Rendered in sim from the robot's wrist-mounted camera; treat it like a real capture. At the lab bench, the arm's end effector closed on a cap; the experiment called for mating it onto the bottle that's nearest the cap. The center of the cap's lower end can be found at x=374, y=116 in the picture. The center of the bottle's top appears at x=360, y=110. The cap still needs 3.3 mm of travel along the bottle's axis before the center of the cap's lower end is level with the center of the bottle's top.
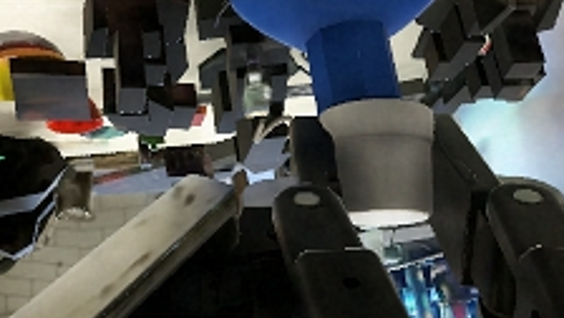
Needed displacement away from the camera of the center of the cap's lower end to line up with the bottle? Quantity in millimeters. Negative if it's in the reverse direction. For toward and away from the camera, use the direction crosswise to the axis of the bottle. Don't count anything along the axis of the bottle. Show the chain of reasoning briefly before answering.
Leading end at x=374, y=116, bottle at x=360, y=110
Gap along the axis ≈ 3.3 mm
Pushed straight on, it lands at x=371, y=102
Its miss has a component of 5.3 px towards the camera
Scale that way ≈ 1.44 px/mm
Offset = 5.3 / 1.44 = 3.7 mm
Answer: 3.7
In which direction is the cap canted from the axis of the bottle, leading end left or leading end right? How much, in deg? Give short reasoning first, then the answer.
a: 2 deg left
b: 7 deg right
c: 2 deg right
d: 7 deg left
Leading end at x=374, y=116
20 mm back along its center line: x=380, y=204
If it were straight, that would be at x=392, y=203
The difference has a component of 12.0 px left
At about 4.72 px/mm, that's 12.0 / 4.72 = 2.5 mm
Its rear end leans asin(2.5 / 20) = 7° that way, so its leading end points right
Answer: b
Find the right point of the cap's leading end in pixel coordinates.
x=433, y=112
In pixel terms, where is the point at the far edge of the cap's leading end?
x=377, y=131
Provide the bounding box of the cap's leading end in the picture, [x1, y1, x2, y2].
[318, 98, 433, 131]
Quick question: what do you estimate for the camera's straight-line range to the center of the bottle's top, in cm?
17.3 cm
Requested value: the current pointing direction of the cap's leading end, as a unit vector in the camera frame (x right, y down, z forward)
[0.01, -0.94, 0.35]
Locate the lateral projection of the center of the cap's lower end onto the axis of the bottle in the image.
x=363, y=123
